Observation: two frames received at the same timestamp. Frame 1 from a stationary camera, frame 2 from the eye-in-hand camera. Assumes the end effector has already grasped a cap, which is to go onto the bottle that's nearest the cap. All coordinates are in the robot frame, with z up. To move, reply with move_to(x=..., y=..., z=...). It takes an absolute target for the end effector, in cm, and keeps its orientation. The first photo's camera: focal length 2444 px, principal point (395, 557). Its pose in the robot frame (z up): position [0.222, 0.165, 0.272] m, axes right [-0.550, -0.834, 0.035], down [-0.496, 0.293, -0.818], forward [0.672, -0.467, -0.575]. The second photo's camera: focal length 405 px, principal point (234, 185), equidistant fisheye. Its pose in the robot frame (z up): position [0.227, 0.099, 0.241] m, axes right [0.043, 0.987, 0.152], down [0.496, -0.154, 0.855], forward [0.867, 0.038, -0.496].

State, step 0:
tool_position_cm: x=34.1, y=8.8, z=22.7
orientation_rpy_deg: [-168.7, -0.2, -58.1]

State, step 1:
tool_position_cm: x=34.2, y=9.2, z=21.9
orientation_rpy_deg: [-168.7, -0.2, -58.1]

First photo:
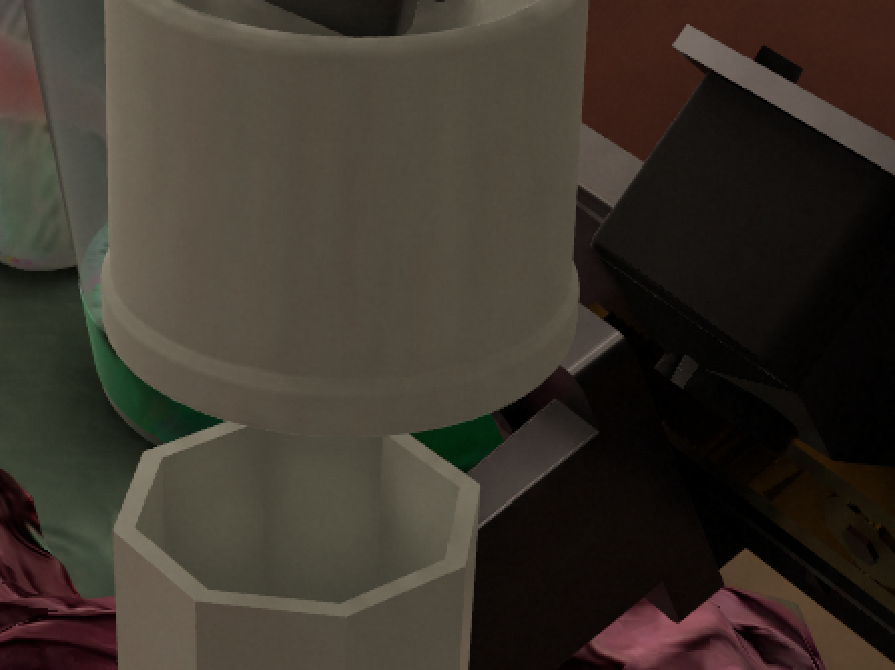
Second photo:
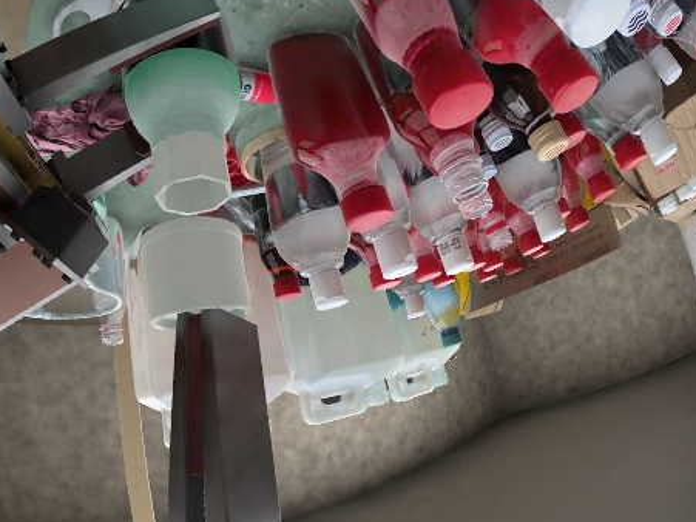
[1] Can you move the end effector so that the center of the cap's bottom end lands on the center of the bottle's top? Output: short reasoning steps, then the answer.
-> Now at x=34.2, y=9.2, z=21.9
Move by x=0.0, y=0.3, z=-1.4
x: 34.2 + 0.0 = 34.2
y: 9.2 + 0.3 = 9.5
z: 21.9 - 1.4 = 20.5
Answer: move_to(x=34.2, y=9.5, z=20.5)
